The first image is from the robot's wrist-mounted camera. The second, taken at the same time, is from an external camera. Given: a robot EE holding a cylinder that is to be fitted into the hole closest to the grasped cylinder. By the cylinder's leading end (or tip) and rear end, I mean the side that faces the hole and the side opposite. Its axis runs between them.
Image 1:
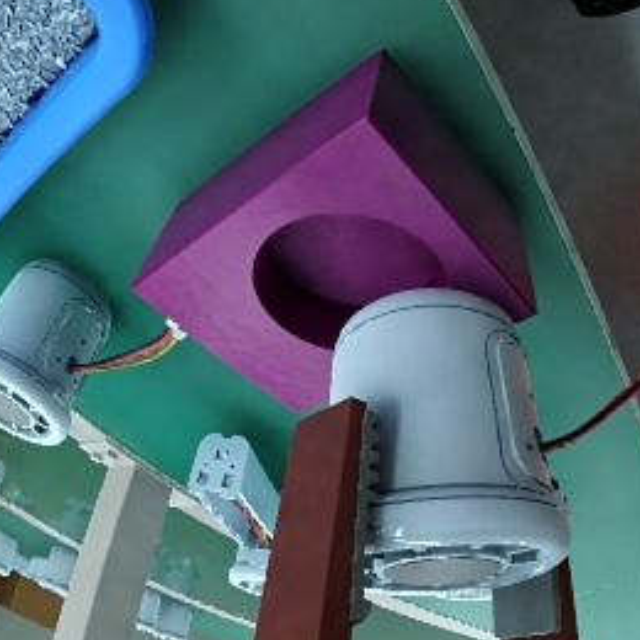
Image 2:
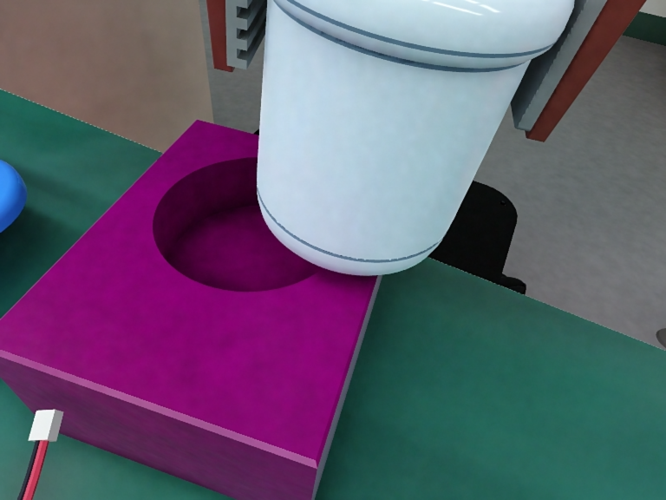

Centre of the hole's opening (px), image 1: x=349, y=291
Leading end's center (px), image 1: x=427, y=344
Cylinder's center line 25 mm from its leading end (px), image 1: x=432, y=422
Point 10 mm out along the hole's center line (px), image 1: x=344, y=319
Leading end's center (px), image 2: x=350, y=210
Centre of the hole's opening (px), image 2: x=253, y=215
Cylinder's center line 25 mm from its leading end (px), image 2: x=371, y=130
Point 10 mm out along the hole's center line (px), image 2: x=252, y=186
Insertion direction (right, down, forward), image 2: [-0.09, 0.68, 0.73]
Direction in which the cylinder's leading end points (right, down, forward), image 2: [-0.17, 0.68, 0.72]
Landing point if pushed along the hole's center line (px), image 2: x=348, y=221
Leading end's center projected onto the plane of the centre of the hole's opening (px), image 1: x=427, y=332
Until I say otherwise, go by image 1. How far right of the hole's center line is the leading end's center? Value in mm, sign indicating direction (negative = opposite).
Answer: +22
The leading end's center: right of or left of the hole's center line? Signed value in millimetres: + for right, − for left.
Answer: +22
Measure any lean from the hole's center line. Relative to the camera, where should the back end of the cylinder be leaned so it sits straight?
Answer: Toward the camera
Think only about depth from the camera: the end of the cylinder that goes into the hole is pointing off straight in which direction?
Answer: Toward the camera
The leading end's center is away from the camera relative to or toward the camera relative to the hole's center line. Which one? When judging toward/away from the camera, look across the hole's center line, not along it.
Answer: Away
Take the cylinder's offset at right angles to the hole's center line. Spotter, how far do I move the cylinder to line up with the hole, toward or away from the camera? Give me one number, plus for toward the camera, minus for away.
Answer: +14 mm
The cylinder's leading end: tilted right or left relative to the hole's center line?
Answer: Left
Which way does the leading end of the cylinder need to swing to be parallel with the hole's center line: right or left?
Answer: Right
